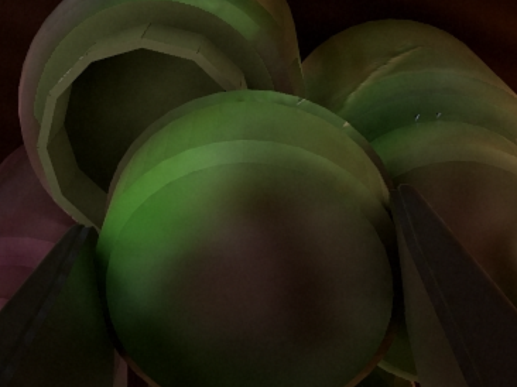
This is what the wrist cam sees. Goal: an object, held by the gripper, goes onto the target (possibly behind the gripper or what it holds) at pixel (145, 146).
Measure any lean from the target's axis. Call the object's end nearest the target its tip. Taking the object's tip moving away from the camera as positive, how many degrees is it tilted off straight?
-6°

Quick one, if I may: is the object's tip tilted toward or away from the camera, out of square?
Toward

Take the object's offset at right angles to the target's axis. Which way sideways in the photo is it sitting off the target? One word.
right

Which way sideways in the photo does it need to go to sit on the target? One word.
left

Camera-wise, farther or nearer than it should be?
Farther

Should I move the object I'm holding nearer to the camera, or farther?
I should move it nearer.

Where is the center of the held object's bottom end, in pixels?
[250, 228]

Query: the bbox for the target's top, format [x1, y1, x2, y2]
[39, 39, 254, 249]

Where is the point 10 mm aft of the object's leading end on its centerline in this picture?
[249, 265]

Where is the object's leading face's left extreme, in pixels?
[106, 199]

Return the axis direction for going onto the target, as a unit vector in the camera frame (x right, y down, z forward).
[0.07, -0.22, 0.97]

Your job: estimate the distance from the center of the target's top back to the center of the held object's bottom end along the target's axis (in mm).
14

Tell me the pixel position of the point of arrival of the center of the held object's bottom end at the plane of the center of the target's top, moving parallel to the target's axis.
[252, 194]

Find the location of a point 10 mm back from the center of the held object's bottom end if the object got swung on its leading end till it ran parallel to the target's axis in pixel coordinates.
[249, 256]
